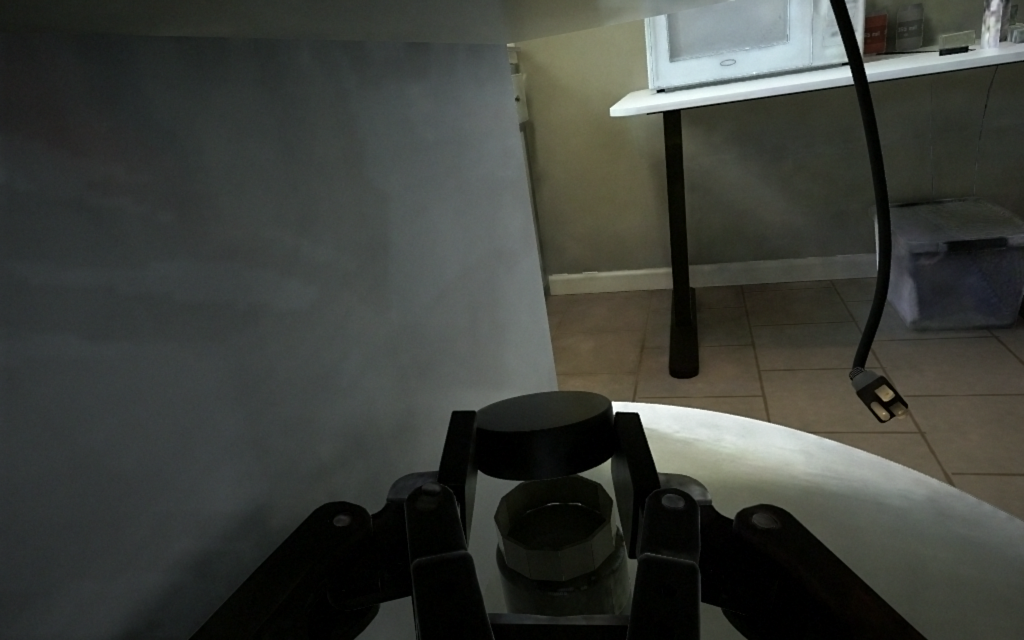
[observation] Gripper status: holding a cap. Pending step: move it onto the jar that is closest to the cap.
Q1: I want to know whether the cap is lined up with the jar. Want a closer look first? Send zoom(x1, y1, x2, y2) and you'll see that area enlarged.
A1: zoom(420, 360, 650, 590)
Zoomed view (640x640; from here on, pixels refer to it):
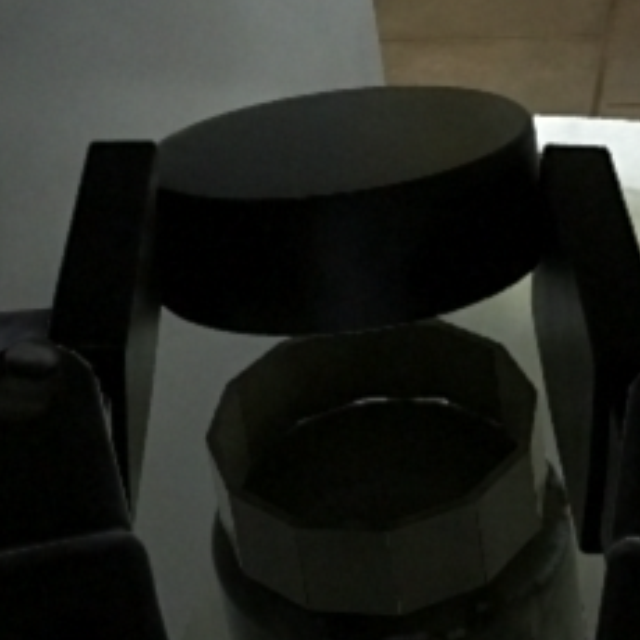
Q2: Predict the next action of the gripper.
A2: Tilt the cap's tail end 14° to the near side, pivoting on its lower end. Then push it straight on.
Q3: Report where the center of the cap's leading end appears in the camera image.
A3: (349, 261)
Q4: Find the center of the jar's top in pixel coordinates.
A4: (370, 415)
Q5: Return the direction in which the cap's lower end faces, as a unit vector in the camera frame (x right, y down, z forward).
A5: [0.14, 0.98, 0.12]
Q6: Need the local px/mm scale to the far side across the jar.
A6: 5.6
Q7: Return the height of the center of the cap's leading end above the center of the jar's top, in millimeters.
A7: 21
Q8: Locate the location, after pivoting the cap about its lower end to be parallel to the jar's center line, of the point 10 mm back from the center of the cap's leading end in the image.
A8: (337, 183)
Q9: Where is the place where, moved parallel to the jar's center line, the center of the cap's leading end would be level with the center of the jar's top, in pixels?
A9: (373, 415)
